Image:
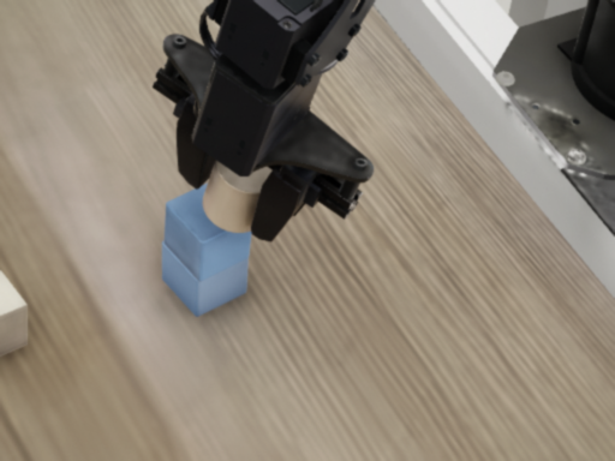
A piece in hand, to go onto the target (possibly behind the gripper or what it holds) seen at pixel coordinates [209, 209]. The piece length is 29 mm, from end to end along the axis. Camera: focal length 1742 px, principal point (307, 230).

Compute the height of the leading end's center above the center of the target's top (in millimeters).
11.7

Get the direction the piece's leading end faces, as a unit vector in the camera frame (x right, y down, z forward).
[-0.25, 0.59, 0.77]

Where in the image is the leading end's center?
(234, 207)

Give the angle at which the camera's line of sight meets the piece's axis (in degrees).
40

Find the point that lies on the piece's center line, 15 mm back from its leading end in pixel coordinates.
(241, 186)

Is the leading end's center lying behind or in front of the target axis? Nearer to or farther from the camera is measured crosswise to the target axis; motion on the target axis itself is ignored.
In front

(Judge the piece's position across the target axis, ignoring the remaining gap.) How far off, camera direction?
9.3 mm too close to the camera.

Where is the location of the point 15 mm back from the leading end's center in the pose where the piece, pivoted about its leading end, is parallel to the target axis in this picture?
(236, 183)

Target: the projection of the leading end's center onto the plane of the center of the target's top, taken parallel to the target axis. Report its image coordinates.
(232, 225)

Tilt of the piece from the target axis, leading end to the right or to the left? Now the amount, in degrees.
10° left

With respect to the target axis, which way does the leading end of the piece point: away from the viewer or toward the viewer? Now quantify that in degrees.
6° away

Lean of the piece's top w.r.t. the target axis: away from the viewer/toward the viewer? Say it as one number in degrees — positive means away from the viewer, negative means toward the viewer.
-6

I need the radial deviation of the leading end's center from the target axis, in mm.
14.1
